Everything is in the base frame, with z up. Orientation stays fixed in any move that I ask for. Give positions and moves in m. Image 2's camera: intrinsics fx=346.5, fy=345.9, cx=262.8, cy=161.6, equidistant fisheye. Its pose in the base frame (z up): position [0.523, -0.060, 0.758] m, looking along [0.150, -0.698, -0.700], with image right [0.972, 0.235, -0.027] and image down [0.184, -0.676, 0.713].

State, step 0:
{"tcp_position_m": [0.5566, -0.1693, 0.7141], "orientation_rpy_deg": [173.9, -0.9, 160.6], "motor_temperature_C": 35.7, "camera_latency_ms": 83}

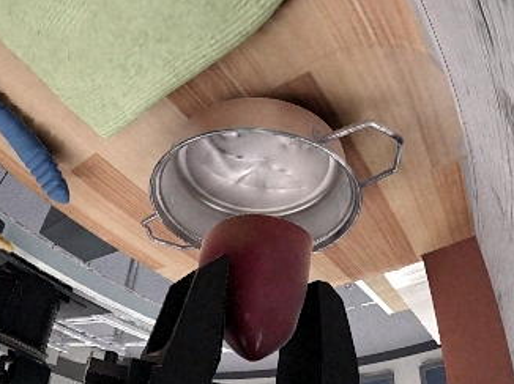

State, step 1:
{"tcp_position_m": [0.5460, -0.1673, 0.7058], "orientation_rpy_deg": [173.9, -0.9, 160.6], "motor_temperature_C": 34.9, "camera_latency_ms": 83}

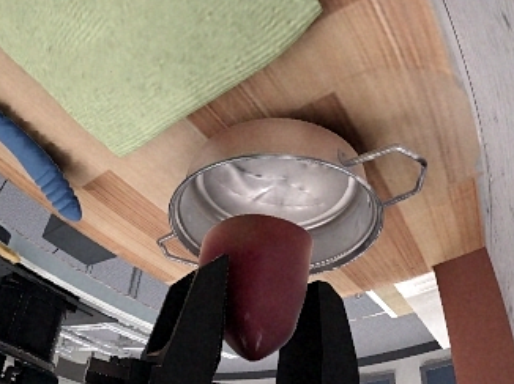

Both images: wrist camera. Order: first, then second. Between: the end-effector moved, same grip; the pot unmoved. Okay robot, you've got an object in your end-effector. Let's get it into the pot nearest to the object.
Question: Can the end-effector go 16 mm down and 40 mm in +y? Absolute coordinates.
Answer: [0.5460, -0.1273, 0.6898]
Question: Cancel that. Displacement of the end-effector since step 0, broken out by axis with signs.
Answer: [-0.0106, 0.0020, -0.0083]
